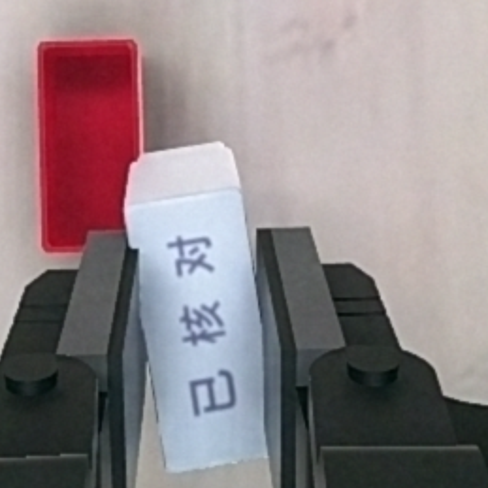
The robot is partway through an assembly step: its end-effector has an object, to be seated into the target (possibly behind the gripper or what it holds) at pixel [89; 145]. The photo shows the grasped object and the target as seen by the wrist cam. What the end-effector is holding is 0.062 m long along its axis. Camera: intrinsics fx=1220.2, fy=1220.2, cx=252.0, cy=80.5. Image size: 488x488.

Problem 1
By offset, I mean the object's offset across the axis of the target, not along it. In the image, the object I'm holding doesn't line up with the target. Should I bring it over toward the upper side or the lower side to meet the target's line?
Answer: upper
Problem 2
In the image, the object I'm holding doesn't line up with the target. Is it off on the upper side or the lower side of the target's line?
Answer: lower
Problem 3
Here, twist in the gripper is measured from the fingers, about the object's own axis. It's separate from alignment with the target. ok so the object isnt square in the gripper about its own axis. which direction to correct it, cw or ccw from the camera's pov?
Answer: cw
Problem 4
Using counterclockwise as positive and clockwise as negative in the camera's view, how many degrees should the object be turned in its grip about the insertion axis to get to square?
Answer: -8°
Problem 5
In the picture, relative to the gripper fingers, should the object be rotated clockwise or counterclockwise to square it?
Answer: It should be rotated clockwise.
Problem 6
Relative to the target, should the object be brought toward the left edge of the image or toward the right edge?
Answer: It should be brought toward the left edge.
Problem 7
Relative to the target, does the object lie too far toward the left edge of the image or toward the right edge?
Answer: It lies too far toward the right edge.
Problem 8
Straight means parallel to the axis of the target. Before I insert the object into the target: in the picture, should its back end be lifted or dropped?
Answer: Lifted
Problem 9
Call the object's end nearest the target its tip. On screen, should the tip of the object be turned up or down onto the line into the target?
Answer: down
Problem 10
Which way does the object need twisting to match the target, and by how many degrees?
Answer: Clockwise, 7°
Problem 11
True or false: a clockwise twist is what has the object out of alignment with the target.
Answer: False
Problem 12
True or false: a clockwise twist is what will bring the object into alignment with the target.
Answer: True
